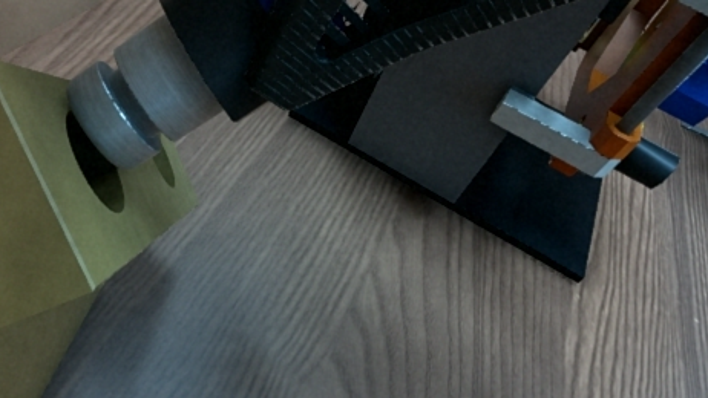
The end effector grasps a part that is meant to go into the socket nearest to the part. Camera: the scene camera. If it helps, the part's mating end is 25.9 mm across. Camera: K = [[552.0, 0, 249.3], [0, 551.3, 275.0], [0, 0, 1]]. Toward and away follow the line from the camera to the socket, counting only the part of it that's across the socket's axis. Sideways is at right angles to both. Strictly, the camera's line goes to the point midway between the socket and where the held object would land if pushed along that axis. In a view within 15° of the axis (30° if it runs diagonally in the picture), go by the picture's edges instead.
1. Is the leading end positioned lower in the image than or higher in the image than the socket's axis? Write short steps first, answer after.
Leading end at (98, 128), socket at (97, 162)
Gap along the axis ≈ 2.4 mm
Pushed straight in, it lands at (90, 132)
Its miss has a component of 30.3 px up in the image
Scale that way ≈ 4.17 px/mm
Offset = 30.3 / 4.17 = 7.3 mm
=> higher
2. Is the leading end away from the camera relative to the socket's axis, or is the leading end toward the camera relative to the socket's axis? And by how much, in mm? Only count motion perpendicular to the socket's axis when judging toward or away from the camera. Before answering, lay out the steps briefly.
Leading end at (98, 128), socket at (97, 162)
Gap along the axis ≈ 2.4 mm
Pushed straight in, it lands at (90, 132)
Its miss has a component of 7.4 px away from the camera
Scale that way ≈ 1.19 px/mm
Offset = 7.4 / 1.19 = 6.2 mm
=> away, 6.2 mm
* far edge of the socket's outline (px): (110, 155)
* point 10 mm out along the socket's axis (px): (133, 147)
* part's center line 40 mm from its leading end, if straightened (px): (243, 64)
